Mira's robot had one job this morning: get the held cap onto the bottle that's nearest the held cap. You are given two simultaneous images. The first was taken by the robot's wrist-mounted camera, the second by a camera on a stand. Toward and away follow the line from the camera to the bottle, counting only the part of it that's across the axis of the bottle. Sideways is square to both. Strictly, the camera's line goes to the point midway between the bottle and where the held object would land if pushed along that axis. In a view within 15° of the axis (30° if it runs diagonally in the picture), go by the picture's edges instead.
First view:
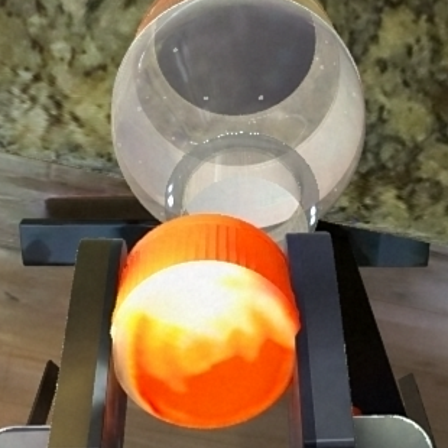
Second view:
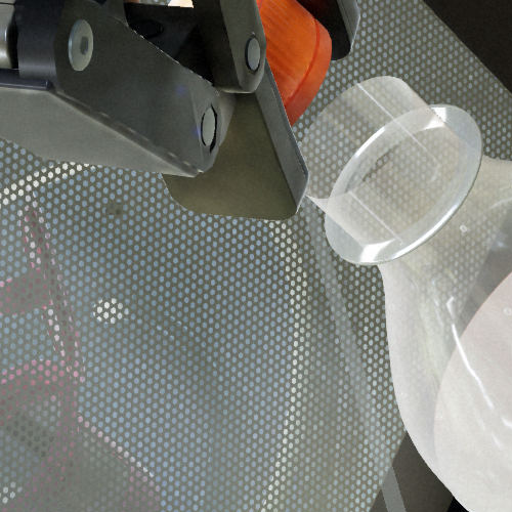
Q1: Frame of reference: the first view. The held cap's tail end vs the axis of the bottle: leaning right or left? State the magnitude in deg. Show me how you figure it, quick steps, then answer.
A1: Leading end at (206, 294)
10 mm back along its center line: (206, 326)
If it were straight, that would be at (205, 329)
The difference has a component of 1.5 px right
At about 6.46 px/mm, that's 1.5 / 6.46 = 0.2 mm
Its tail end leans asin(0.2 / 10) = 1° that way, so its leading end points left
So: Right, 1°
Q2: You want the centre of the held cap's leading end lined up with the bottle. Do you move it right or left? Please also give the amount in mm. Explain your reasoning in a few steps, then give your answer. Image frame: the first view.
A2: Leading end at (206, 294), bottle at (242, 207)
Gap along the axis ≈ 34.6 mm
Pushed straight on, it lands at (210, 206)
Its miss has a component of 31.6 px left
Scale that way ≈ 4.77 px/mm
Offset = 31.6 / 4.77 = 6.6 mm
So: Right, 6.6 mm
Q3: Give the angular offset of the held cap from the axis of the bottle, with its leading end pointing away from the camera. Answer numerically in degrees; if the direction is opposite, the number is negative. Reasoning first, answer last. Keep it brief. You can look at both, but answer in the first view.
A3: If it were straight, the held cap would be seen about 32° from end-on
It's seen about 29° from end-on
Its tail end leans 32 - 29 = 3° towards the camera, so its leading end points away from the camera
So: 3
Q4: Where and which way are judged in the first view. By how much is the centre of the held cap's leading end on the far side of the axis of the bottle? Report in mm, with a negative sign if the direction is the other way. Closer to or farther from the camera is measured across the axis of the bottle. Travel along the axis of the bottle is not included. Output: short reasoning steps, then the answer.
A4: The first view: leading end at (206, 294), bottle at (242, 207)
The second view: leading end at (261, 93), bottle at (399, 180)
Let g be the gap along the axis, d the offset away from the first view's camera, and s the offset to the right in the first view
s ≈ -6.6 mm
In the first view it looks 14.3 mm out along the axis: 0.43 g + 0.9 d + 0.04 s = 14.3
In the second view it looks 26.0 mm out along the axis: 0.82 g - 0.43 d + 0.38 s = 26.0
Solving: g = 34.6 mm, d = -0.3 mm
So: -0.3
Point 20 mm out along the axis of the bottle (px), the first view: (244, 253)
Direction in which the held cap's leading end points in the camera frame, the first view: [-0.05, -0.31, 0.95]
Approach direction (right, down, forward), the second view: [0.64, 0.54, 0.55]
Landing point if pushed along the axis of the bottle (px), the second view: (388, 211)
